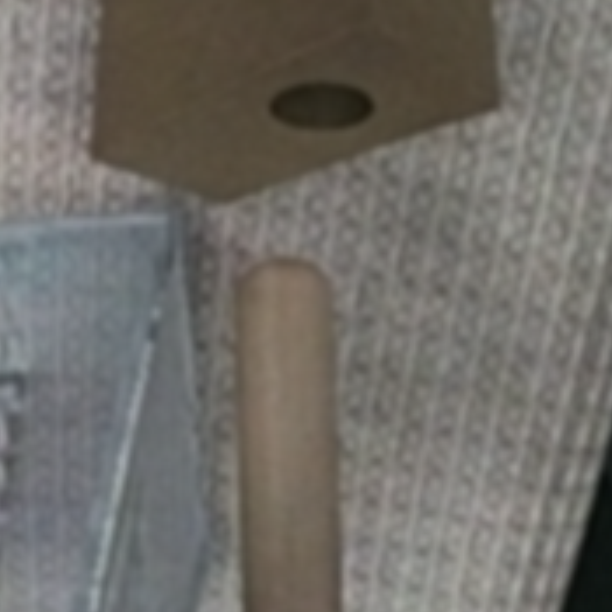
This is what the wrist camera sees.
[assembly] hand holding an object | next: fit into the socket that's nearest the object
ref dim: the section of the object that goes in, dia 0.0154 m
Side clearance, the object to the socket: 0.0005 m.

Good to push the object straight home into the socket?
No. Move the object 6.3 mm right and 4.4 mm to the near side. Then guide it straight in.
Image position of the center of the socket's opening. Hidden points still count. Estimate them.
(321, 107)
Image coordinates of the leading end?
(282, 265)
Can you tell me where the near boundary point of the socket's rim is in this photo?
(322, 81)
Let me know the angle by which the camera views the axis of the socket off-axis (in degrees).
60°
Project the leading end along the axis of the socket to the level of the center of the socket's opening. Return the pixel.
(281, 120)
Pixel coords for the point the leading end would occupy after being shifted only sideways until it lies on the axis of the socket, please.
(323, 255)
